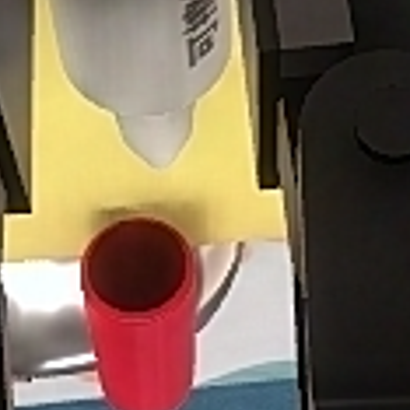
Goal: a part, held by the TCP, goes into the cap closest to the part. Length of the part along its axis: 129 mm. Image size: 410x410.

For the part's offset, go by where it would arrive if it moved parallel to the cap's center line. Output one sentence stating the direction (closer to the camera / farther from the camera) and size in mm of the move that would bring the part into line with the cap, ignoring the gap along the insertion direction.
Move it 4 mm farther from the camera.
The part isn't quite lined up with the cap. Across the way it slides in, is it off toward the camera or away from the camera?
toward
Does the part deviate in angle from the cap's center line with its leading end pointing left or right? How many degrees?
right, 1.6°
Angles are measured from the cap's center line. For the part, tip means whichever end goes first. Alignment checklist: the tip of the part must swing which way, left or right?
left
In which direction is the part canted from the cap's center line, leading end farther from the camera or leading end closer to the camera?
farther
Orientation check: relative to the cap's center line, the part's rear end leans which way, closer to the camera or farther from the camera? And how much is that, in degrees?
closer, 2.7°
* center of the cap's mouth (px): (137, 266)
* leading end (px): (160, 158)
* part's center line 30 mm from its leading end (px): (143, 20)
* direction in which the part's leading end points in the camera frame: [-0.03, 0.59, 0.81]
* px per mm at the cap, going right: 7.5
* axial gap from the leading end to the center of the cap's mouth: 34 mm
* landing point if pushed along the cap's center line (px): (168, 288)
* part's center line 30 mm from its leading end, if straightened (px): (151, 7)
